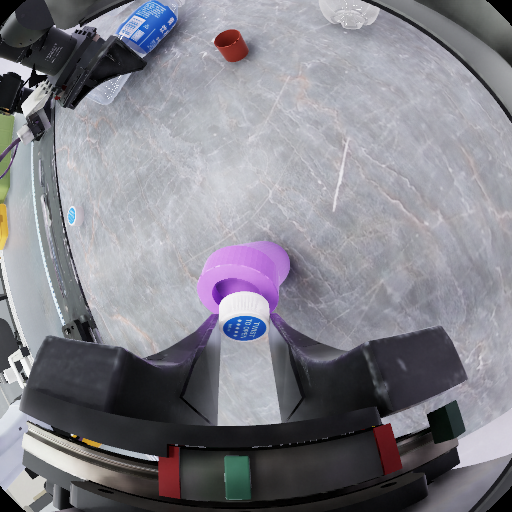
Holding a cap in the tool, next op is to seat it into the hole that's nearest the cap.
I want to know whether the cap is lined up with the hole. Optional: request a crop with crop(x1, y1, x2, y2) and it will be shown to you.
crop(170, 240, 290, 360)
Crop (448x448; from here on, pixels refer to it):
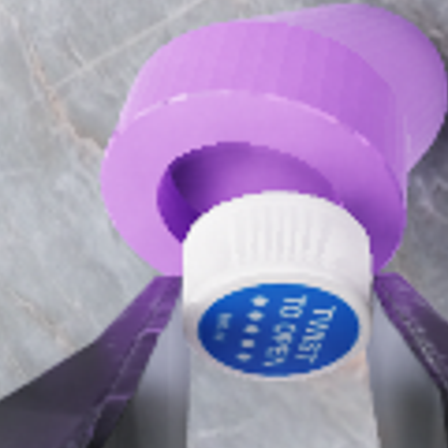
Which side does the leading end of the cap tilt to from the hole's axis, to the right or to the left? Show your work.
Leading end at (276, 256)
10 mm back along its center line: (278, 304)
If it were straight, that would be at (267, 303)
The difference has a component of 10.0 px to the right
At about 6.36 px/mm, that's 10.0 / 6.36 = 1.6 mm
Its tail end leans asin(1.6 / 10) = 9° that way, so its leading end points to the left
Answer: left
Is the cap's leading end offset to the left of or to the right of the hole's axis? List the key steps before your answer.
Leading end at (276, 256), hole at (249, 213)
Gap along the axis ≈ 8.9 mm
Pushed straight in, it lands at (283, 217)
Its miss has a component of 34.4 px to the right
Scale that way ≈ 5.81 px/mm
Offset = 34.4 / 5.81 = 5.9 mm
Answer: right
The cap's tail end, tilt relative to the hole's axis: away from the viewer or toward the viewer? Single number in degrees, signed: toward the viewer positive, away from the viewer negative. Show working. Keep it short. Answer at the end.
Leading end at (276, 256)
10 mm back along its center line: (278, 304)
If it were straight, that would be at (267, 303)
The difference has a component of 1.1 px toward the viewer
At about 3.73 px/mm, that's 1.1 / 3.73 = 0.3 mm
Its tail end leans asin(0.3 / 10) = 2° that way, so its leading end points away from the viewer
Answer: 2
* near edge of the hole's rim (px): (261, 145)
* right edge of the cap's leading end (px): (367, 262)
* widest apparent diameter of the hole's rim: 191 px
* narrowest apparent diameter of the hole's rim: 127 px
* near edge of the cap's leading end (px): (290, 191)
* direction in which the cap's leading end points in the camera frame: [-0.06, -0.60, 0.80]
